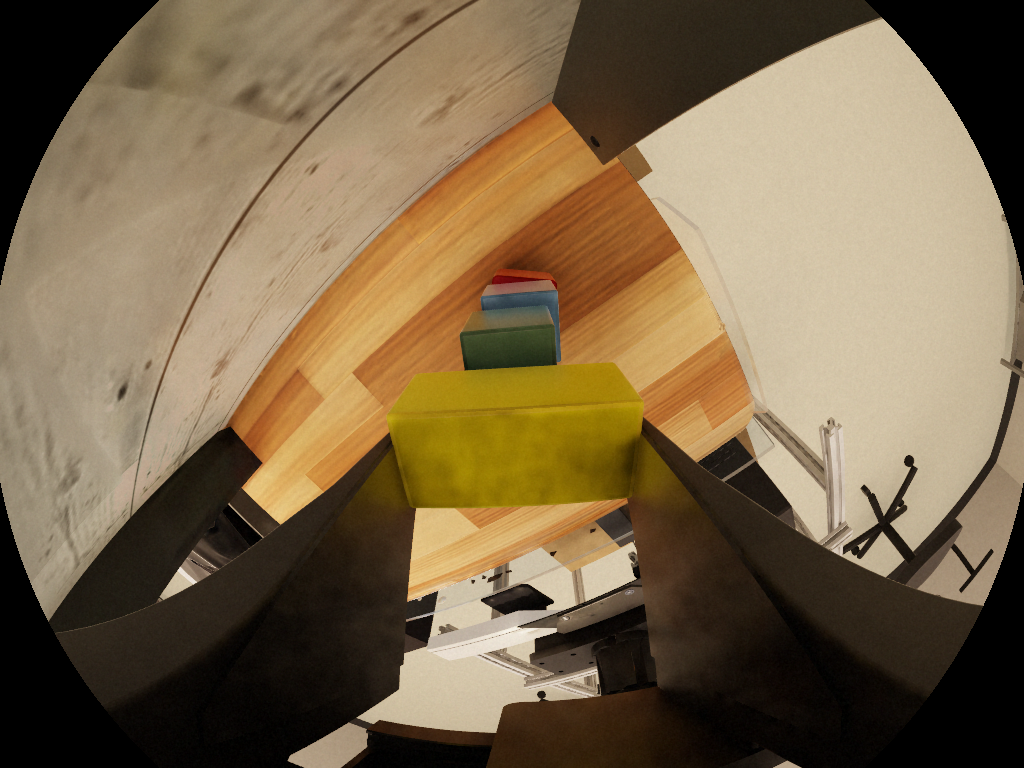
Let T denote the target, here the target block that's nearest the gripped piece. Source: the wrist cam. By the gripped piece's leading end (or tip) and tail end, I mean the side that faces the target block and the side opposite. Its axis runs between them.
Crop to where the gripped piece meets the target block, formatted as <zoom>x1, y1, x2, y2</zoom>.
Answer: <zoom>380, 250, 710, 580</zoom>
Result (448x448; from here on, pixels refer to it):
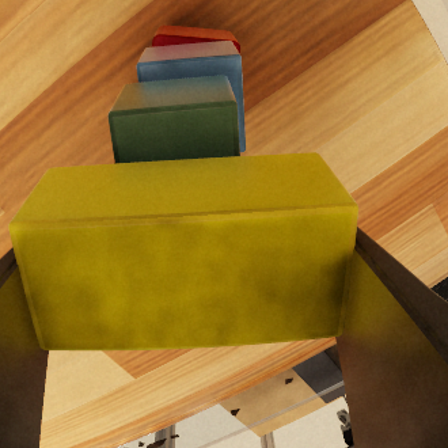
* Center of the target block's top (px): [177, 167]
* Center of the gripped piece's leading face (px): [186, 218]
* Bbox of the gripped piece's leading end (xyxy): [46, 150, 319, 276]
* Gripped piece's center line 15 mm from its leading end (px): [186, 251]
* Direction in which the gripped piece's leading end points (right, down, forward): [0.01, -0.38, 0.93]
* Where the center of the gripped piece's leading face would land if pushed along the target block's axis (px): [186, 204]
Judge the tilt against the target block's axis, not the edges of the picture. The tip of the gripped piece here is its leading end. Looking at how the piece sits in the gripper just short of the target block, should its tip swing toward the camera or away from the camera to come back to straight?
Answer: Its tip should swing 3° toward the camera.
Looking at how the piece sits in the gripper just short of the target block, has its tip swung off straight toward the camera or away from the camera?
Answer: Its tip has swung 3° away from the camera.
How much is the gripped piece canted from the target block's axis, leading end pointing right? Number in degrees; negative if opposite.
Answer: 0
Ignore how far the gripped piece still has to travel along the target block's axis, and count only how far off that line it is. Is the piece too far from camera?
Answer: Yes
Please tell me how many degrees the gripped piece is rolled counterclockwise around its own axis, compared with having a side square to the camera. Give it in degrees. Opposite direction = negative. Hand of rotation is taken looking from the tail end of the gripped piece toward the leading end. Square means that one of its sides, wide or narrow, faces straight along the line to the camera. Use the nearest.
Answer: 3
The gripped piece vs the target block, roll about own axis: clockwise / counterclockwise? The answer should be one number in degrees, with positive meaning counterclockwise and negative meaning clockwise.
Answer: -2
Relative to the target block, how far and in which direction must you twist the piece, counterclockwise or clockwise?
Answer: Twist it 2° counterclockwise.
